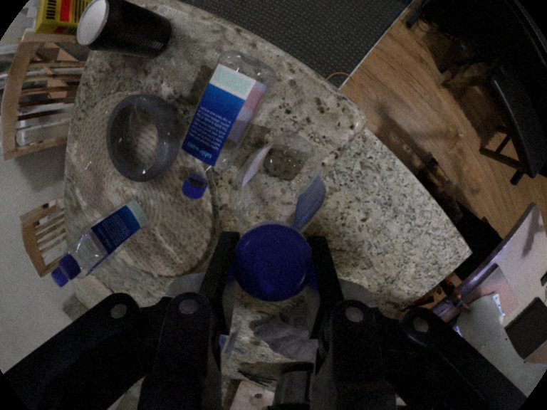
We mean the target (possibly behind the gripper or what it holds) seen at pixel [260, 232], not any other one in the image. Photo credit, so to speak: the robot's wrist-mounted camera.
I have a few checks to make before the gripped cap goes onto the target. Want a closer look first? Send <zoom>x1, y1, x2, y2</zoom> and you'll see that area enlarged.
<zoom>200, 170, 350, 320</zoom>
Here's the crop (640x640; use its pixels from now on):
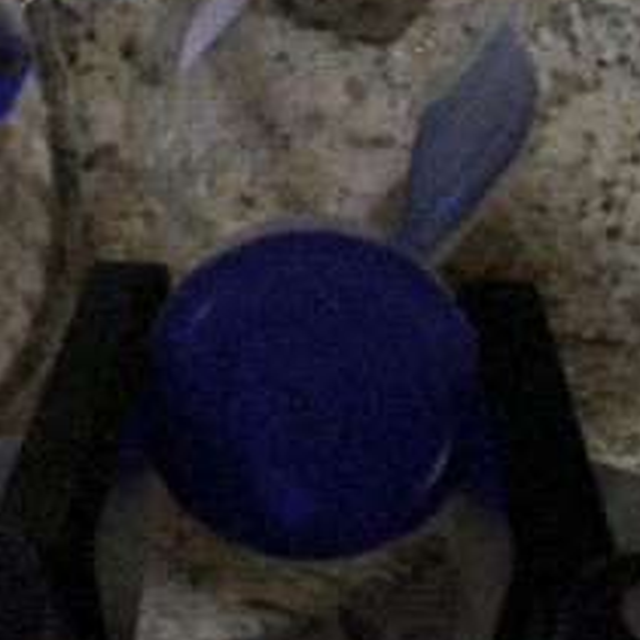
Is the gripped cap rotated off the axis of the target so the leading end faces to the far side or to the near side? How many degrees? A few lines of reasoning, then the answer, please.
If it were straight, the gripped cap would be seen about 39° from end-on
It's seen about 14° from end-on
Its back end leans 39 - 14 = 25° to the near side, so its leading end points to the far side
Answer: 25° to the far side
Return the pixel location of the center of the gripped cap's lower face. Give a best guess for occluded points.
[311, 360]
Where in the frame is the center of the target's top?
[256, 267]
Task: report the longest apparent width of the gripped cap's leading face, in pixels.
300
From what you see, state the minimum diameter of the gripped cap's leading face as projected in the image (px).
286
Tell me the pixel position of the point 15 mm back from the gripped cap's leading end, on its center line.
[310, 400]
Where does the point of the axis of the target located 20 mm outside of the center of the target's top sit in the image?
[211, 369]
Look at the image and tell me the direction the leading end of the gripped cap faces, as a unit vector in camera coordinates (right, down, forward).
[0.00, -0.01, 1.00]
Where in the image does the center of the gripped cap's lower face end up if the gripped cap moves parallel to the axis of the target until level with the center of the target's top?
[335, 282]
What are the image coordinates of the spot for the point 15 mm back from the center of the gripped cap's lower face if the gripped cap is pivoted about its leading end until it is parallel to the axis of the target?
[282, 457]
